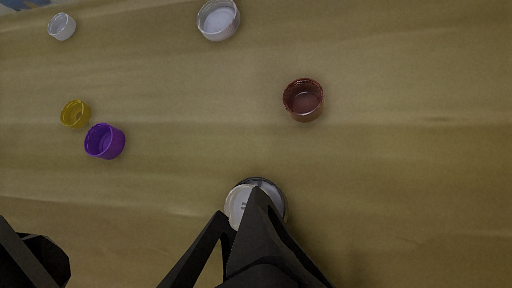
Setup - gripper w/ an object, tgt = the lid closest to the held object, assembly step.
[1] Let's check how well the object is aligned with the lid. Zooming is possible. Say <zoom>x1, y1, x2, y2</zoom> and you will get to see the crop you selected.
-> <zoom>160, 148, 300, 288</zoom>
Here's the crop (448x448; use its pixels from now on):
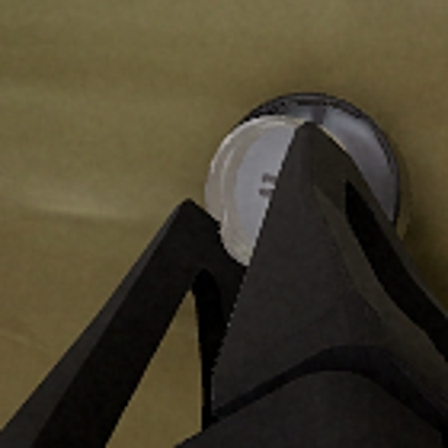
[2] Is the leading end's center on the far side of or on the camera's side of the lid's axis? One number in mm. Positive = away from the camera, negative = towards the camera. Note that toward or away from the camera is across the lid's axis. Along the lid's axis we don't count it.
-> 0.0
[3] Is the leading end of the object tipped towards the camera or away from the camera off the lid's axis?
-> Towards
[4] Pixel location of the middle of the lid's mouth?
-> x=301, y=191
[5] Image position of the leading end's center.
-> x=294, y=192
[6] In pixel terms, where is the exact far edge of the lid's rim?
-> x=215, y=175
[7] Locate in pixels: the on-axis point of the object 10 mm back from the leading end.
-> x=271, y=192
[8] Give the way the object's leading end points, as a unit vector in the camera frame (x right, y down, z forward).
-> [0.45, 0.19, 0.87]
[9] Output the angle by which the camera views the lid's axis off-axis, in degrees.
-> 18 degrees
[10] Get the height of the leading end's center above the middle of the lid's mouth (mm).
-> 4.9 mm
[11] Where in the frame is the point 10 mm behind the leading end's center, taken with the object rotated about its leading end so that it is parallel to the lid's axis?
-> x=279, y=189
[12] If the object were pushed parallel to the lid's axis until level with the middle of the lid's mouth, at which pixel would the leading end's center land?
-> x=301, y=193
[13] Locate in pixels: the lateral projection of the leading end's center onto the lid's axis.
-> x=294, y=190
